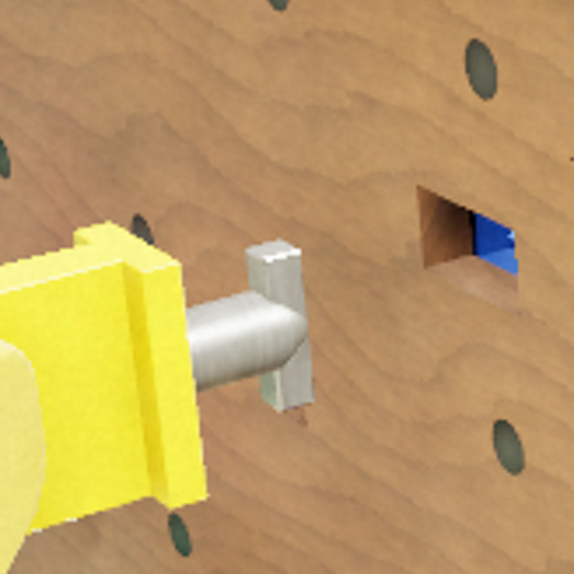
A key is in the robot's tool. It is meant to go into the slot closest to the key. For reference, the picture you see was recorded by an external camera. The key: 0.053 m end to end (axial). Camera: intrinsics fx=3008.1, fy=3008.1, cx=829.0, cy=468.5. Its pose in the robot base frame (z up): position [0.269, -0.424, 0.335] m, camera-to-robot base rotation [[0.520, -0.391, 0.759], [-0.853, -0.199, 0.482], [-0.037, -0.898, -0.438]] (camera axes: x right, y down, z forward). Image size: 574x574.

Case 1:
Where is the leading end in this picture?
[299, 321]
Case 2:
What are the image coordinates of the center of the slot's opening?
[468, 249]
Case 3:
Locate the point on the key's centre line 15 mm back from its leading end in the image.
[158, 360]
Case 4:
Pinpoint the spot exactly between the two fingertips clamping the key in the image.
[16, 406]
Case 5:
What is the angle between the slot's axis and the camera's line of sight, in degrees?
61
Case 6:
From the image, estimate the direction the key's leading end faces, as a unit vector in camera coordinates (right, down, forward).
[0.79, -0.27, 0.55]
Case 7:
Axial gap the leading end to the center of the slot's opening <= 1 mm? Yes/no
No
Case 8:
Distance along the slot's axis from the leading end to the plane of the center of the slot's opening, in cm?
2.0 cm
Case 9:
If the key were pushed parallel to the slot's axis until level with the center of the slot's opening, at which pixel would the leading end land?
[469, 272]
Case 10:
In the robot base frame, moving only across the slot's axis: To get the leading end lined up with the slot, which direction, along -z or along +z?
+z
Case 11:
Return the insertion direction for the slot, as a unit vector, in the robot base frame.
[0.94, -0.34, -0.02]
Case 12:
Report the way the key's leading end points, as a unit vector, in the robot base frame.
[0.94, -0.35, -0.03]
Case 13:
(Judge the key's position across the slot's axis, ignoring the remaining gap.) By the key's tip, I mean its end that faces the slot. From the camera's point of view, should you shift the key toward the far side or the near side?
The near side
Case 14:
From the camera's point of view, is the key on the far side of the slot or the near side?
The far side
